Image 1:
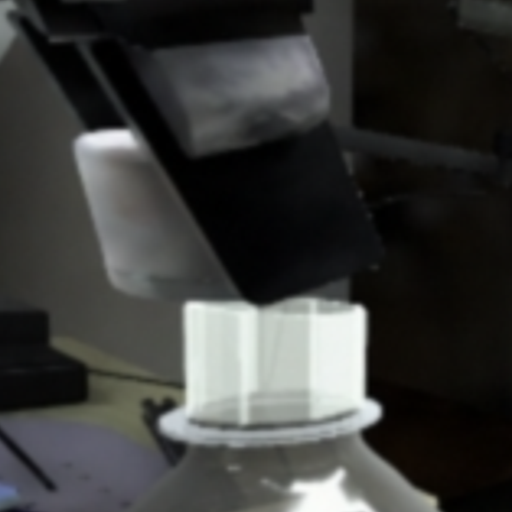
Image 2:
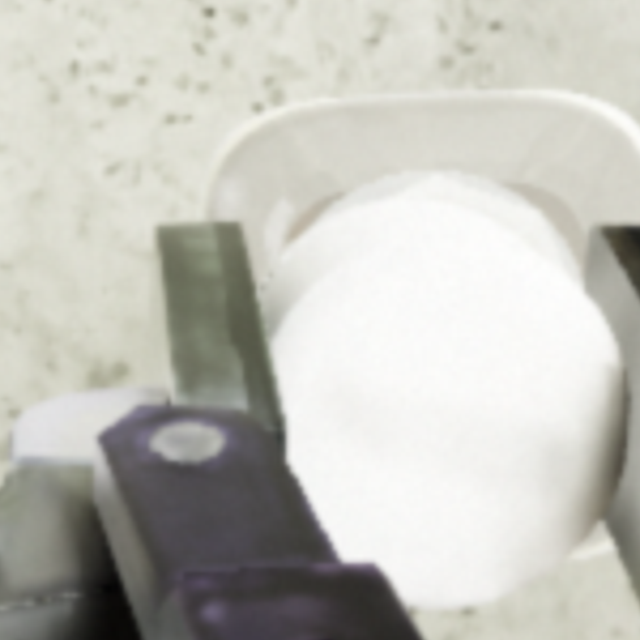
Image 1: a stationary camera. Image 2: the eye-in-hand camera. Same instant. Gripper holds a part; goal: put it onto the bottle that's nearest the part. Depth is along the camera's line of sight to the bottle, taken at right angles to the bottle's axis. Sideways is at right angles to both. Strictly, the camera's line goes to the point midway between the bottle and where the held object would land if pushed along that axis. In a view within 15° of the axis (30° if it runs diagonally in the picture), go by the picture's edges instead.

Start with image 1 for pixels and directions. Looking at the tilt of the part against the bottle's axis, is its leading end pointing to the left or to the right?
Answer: right
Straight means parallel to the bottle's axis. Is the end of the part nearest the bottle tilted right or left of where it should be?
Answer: right
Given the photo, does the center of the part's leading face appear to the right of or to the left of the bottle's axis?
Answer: left
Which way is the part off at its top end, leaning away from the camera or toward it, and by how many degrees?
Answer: Toward the camera, 11°
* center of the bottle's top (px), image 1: [282, 305]
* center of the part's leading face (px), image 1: [240, 274]
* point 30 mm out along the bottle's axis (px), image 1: [283, 135]
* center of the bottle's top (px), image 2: [443, 318]
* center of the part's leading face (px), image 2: [407, 372]
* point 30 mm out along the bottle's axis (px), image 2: [448, 310]
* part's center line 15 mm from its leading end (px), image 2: [432, 405]
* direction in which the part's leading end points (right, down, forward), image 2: [0.01, -0.01, 1.00]
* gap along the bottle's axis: 5.0 mm
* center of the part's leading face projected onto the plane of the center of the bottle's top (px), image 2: [407, 371]
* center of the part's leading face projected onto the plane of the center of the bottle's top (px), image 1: [240, 302]
